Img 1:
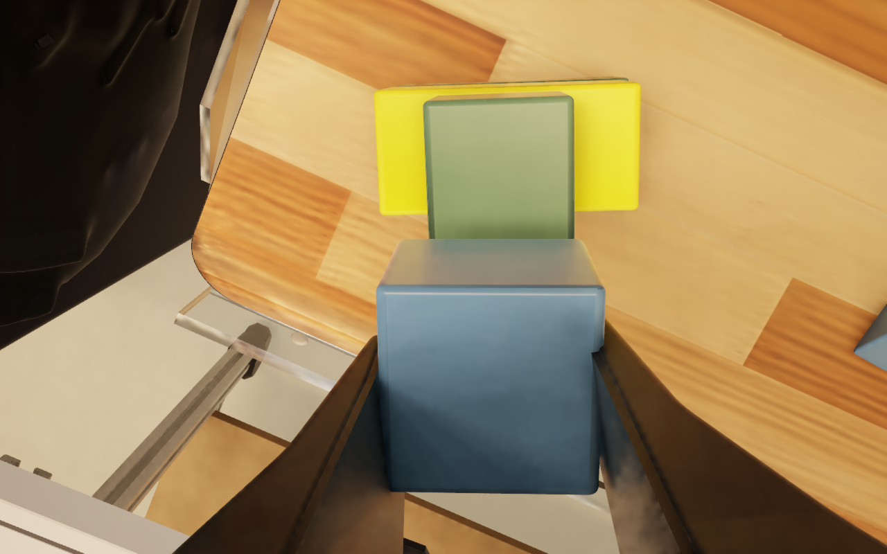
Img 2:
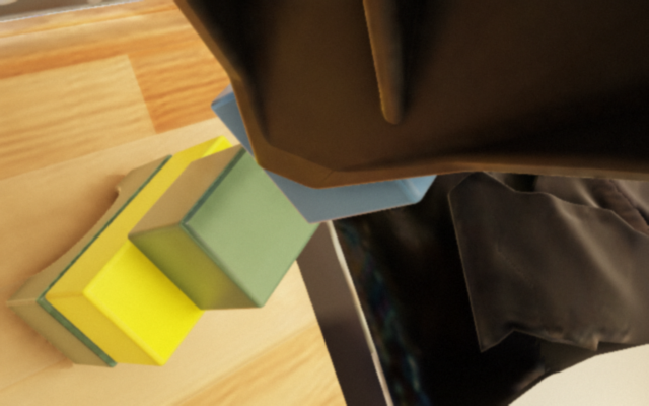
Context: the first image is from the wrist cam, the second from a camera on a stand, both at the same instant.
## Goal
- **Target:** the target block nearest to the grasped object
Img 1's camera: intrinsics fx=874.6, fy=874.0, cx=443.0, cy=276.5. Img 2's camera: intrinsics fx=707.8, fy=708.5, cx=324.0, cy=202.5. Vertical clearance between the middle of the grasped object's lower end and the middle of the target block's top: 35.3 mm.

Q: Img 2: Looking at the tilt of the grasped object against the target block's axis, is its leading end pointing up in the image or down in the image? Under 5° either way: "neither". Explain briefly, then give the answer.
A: Leading end at [301, 119]
10 mm back along its center line: [334, 106]
If it were straight, that would be at [335, 107]
The difference has a component of 0.5 px up in the image
At about 5.59 px/mm, that's 0.5 / 5.59 = 0.1 mm
Its rear end leans asin(0.1 / 10) = 1° that way, so its leading end points down in the image
So: neither
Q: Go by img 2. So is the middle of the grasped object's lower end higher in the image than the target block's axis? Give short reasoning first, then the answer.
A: Leading end at [301, 119], target block at [257, 222]
Gap along the axis ≈ 35.3 mm
Pushed straight on, it lands at [206, 155]
Its miss has a component of 78.6 px up in the image
Scale that way ≈ 4.3 px/mm
Offset = 78.6 / 4.3 = 18.3 mm
So: yes
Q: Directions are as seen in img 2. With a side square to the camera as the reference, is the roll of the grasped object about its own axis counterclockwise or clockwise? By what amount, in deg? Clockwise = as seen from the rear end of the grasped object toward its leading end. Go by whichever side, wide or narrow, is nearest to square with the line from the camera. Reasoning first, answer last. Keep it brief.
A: Across its leading end, its midline runs from [253, 58] to [346, 176]
Square to the camera, that would run from [272, 47] to [329, 190]
So it's rolled about 22° counterclockwise
So: 22° counterclockwise
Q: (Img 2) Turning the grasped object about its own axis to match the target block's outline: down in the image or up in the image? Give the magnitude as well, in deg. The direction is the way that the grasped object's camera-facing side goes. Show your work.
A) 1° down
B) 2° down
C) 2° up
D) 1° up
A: Across its leading end, its midline runs from [253, 58] to [346, 176]
Matched to the target block, that would run from [251, 60] to [347, 174]
So it's rolled about 2° up in the image
So: B
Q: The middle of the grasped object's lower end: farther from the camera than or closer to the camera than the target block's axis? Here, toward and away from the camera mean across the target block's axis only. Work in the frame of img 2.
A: closer
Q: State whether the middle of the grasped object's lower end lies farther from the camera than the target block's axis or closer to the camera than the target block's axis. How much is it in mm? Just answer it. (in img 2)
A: 8.3 mm closer
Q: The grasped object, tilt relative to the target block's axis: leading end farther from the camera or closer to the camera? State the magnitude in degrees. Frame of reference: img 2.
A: 1° farther
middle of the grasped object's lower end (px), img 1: [490, 325]
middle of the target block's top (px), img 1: [499, 174]
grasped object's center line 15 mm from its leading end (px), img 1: [490, 357]
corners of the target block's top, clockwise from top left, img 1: [421, 100], [575, 95], [575, 245], [428, 249]
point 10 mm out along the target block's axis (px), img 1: [499, 181]
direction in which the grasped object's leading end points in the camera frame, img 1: [0.05, -0.26, 0.96]
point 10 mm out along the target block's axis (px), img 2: [282, 217]
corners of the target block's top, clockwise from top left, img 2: [251, 137], [324, 221], [263, 310], [179, 223]
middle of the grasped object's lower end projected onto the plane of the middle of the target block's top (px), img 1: [492, 273]
